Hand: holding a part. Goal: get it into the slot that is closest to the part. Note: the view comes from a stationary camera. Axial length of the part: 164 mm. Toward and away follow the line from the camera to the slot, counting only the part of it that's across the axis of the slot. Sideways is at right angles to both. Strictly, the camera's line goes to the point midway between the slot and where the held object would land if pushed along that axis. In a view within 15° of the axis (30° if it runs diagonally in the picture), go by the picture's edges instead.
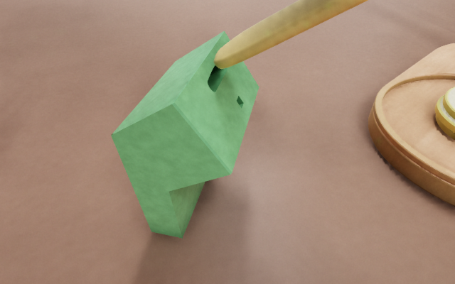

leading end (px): (219, 56)
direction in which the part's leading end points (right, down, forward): [-0.73, 0.17, 0.66]

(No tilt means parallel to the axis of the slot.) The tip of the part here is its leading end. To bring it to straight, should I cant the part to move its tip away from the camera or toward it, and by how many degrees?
Tip toward the camera, 11°

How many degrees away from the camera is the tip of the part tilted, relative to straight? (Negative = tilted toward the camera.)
11°

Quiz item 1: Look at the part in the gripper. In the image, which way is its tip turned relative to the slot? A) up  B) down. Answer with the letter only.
A

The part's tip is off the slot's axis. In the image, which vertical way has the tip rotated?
Up
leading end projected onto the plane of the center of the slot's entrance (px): (214, 59)

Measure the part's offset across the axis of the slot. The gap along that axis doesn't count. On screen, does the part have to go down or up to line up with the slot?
Down

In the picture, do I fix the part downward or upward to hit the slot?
Fix it downward in the picture.
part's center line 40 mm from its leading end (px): (318, 4)
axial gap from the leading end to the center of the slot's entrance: 2.5 mm
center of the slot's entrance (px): (219, 71)
